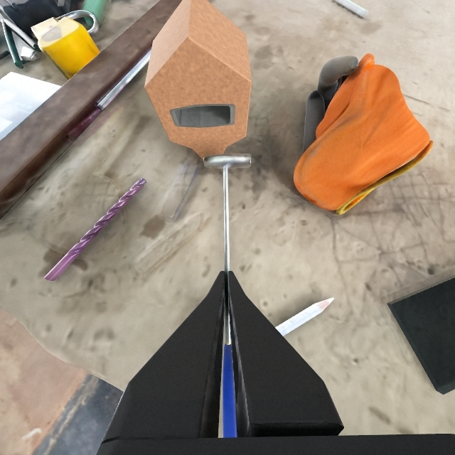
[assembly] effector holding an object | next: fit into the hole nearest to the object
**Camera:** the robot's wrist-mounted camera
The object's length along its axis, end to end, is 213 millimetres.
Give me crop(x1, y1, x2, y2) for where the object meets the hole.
crop(80, 100, 310, 330)
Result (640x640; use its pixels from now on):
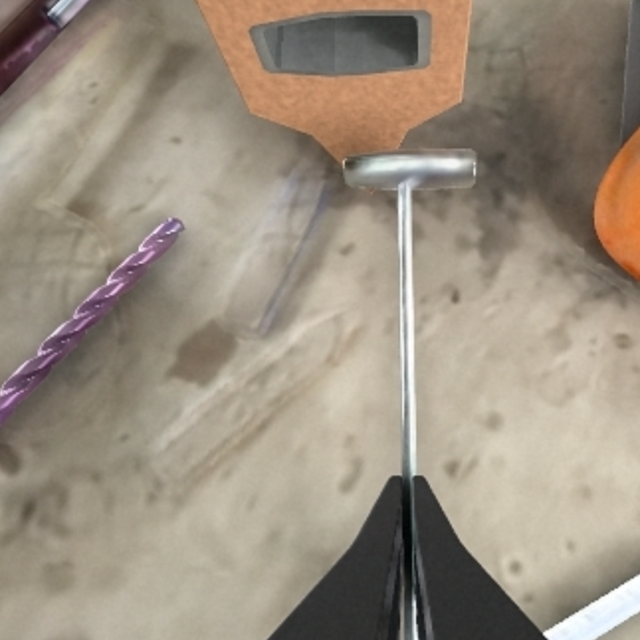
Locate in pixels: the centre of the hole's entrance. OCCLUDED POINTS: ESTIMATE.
[343, 46]
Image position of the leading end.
[409, 152]
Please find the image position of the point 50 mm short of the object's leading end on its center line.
[413, 317]
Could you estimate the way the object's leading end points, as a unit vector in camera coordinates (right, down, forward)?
[-0.02, -0.99, 0.14]
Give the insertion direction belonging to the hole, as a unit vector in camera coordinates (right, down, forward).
[-0.03, -0.96, 0.28]
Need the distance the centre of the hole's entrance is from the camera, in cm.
14.3 cm
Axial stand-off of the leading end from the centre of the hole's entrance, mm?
24.0 mm
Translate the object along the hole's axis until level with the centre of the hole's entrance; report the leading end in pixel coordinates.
[407, 89]
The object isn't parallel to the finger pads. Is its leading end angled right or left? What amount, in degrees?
Left, 1°
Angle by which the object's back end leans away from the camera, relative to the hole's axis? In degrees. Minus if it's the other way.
+9
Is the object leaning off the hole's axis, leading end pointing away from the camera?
No
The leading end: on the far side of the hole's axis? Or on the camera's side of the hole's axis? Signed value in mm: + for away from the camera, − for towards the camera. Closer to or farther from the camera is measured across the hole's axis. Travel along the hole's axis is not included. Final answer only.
+12.5
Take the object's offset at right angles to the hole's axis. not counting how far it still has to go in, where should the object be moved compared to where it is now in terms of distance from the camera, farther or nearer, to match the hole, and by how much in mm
nearer, 12.5 mm
